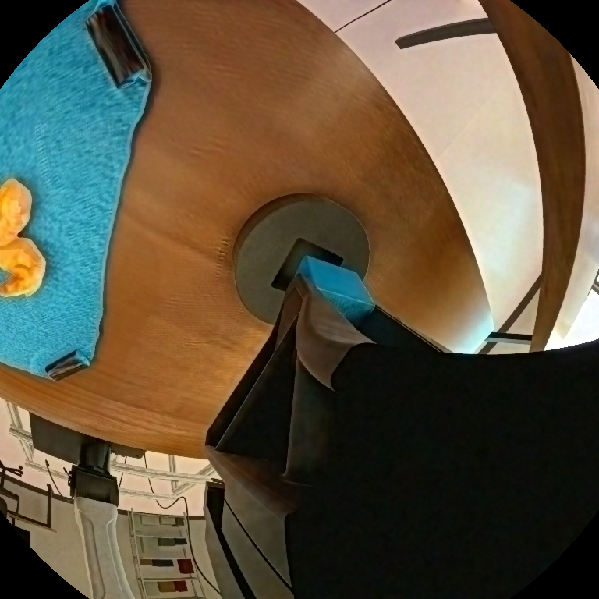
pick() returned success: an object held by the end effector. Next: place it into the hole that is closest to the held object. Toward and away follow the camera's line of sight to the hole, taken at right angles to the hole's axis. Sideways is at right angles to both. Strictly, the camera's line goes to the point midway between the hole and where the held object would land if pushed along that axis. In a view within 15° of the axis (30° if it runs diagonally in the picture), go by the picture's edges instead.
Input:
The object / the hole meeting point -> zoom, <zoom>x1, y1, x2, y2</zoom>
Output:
<zoom>260, 200, 390, 330</zoom>
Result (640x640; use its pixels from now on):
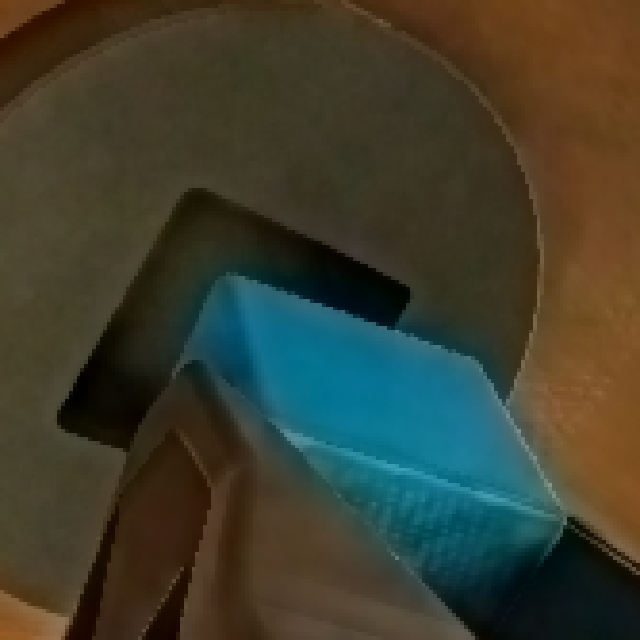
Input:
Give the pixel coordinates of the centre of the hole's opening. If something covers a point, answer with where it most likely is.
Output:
x=239, y=355
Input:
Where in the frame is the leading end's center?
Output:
x=297, y=429
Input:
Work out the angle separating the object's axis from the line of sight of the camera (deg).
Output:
33 deg
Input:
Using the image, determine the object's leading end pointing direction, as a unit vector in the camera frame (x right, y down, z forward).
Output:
[-0.10, -0.57, 0.82]
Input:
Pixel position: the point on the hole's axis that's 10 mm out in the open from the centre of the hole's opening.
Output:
x=269, y=397
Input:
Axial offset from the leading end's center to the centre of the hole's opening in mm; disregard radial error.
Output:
21.7 mm
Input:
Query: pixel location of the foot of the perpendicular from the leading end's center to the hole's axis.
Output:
x=310, y=453
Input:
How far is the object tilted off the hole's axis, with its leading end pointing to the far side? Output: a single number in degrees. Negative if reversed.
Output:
8
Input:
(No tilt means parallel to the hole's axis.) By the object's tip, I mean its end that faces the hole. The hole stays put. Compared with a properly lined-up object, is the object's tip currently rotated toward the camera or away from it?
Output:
The tip is rotated 8° away from the camera.
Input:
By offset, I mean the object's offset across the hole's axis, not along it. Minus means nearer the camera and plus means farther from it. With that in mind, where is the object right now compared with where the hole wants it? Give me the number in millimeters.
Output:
-3.8 mm
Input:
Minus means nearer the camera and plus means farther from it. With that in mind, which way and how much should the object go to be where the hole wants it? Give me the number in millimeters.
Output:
+3.8 mm
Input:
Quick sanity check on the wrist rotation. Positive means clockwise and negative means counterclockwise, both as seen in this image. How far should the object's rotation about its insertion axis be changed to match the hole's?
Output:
8°
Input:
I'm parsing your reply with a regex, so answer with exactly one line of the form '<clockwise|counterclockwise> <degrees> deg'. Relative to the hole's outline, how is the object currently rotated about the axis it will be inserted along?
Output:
counterclockwise 8 deg
